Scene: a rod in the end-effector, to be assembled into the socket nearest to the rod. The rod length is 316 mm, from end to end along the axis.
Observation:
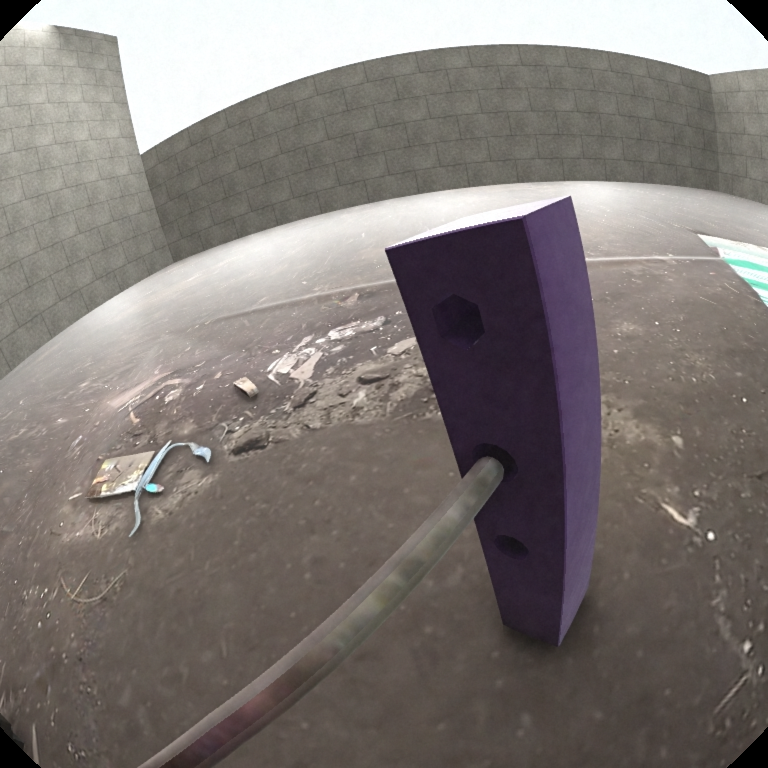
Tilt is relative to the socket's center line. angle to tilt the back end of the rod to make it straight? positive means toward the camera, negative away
-3°
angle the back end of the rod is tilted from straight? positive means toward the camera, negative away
+3°
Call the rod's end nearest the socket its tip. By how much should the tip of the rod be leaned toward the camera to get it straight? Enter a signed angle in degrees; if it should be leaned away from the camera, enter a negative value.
3°
